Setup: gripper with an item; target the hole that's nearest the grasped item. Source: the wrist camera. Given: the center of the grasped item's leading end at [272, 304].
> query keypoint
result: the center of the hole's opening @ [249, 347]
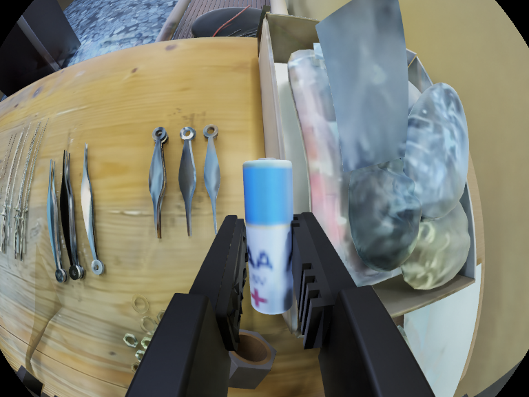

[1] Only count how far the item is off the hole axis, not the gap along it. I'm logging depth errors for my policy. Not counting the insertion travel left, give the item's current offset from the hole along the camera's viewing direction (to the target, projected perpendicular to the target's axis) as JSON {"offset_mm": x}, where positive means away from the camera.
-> {"offset_mm": -7.5}
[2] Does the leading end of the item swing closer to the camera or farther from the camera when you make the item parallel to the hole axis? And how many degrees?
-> Closer, 14°
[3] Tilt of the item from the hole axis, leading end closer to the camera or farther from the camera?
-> Farther
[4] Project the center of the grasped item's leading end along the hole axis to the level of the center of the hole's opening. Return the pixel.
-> [241, 355]
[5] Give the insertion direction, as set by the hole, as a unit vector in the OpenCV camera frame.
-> [-0.42, 0.91, 0.04]
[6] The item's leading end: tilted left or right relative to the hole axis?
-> Right
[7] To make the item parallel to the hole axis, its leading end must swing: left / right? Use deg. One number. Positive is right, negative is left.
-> -24
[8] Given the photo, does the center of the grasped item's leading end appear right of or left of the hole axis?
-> Left
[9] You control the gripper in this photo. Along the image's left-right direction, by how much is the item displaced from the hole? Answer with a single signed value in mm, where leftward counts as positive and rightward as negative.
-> +1.1 mm
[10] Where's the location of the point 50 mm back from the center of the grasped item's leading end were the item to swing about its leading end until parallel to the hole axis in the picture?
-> [334, 177]
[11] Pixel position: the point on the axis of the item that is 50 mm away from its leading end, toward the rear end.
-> [267, 161]
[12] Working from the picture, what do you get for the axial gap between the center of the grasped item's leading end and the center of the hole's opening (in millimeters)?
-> 30.1 mm
